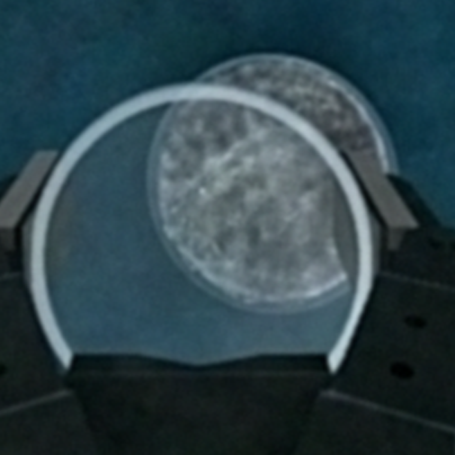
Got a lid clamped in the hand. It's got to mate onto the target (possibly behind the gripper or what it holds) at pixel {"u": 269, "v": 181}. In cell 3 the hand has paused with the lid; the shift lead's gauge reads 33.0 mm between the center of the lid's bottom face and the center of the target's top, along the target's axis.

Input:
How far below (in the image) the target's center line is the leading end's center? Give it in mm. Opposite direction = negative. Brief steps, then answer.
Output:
Leading end at (201, 244), target at (269, 181)
Gap along the axis ≈ 33.0 mm
Pushed straight on, it lands at (221, 209)
Its miss has a component of 29.6 px toward the bottom of the picture
Scale that way ≈ 4.51 px/mm
Offset = 29.6 / 4.51 = 6.6 mm
Answer: 6.6

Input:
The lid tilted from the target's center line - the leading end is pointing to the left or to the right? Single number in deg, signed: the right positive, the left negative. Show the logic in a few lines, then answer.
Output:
Leading end at (201, 244)
10 mm back along its center line: (201, 264)
If it were straight, that would be at (193, 259)
The difference has a component of 7.5 px to the right
At about 5.89 px/mm, that's 7.5 / 5.89 = 1.3 mm
Its rear end leans asin(1.3 / 10) = 7° that way, so its leading end points to the left
Answer: -7

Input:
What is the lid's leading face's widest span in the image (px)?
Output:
333 px

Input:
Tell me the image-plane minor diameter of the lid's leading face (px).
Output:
323 px

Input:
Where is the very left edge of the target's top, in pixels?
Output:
(145, 178)

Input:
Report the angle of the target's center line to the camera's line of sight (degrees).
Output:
9 degrees

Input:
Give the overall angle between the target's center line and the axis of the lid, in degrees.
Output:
9 degrees
